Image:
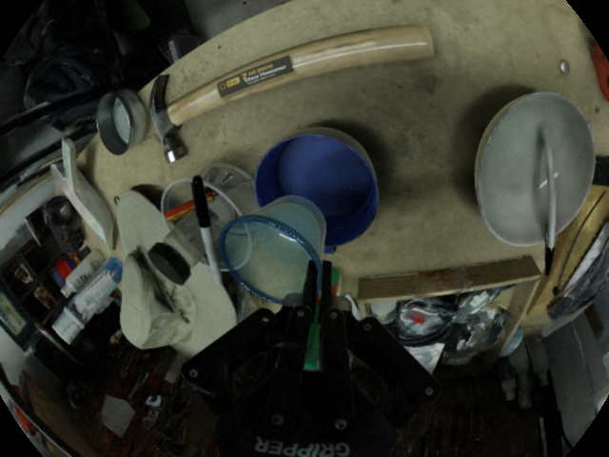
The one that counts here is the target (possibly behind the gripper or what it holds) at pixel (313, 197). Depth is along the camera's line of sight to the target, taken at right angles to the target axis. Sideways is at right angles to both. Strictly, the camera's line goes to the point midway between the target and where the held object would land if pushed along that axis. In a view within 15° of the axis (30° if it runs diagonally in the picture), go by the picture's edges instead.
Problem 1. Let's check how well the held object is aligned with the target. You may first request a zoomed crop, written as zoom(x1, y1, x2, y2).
zoom(190, 90, 420, 320)
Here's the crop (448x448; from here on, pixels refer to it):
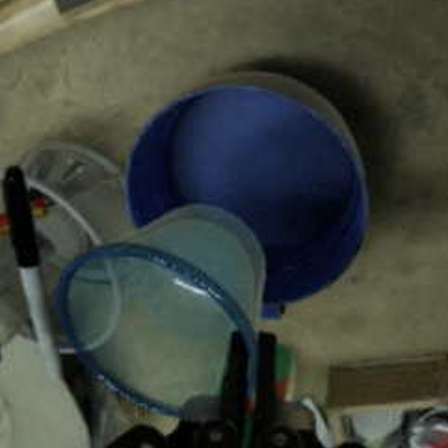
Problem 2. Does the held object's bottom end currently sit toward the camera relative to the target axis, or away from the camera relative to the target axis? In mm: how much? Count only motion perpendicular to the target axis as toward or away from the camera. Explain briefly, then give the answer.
Leading end at [210, 255], target at [240, 209]
Gap along the axis ≈ 3.8 mm
Pushed straight in, it lands at [212, 250]
Its miss has a component of 49.3 px away from the camera
Scale that way ≈ 1.89 px/mm
Offset = 49.3 / 1.89 = 26.1 mm
So: away, 26.1 mm
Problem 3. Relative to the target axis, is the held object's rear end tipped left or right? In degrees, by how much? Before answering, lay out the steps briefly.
Leading end at [210, 255]
50 mm back along its center line: [162, 325]
If it were straight, that would be at [174, 329]
The difference has a component of 12.6 px left
At about 2.71 px/mm, that's 12.6 / 2.71 = 4.6 mm
Its rear end leans asin(4.6 / 50) = 5° that way, so its leading end points right
So: left, 5°
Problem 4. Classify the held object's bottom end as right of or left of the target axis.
left
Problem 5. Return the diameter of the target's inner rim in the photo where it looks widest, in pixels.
241 px
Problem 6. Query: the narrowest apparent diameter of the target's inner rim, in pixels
207 px
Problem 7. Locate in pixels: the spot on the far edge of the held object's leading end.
[193, 292]
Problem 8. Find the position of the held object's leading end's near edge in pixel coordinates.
[230, 211]
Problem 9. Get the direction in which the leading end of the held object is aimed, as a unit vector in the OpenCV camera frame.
[0.34, -0.55, 0.77]
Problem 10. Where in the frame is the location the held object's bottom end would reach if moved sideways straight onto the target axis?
[238, 213]
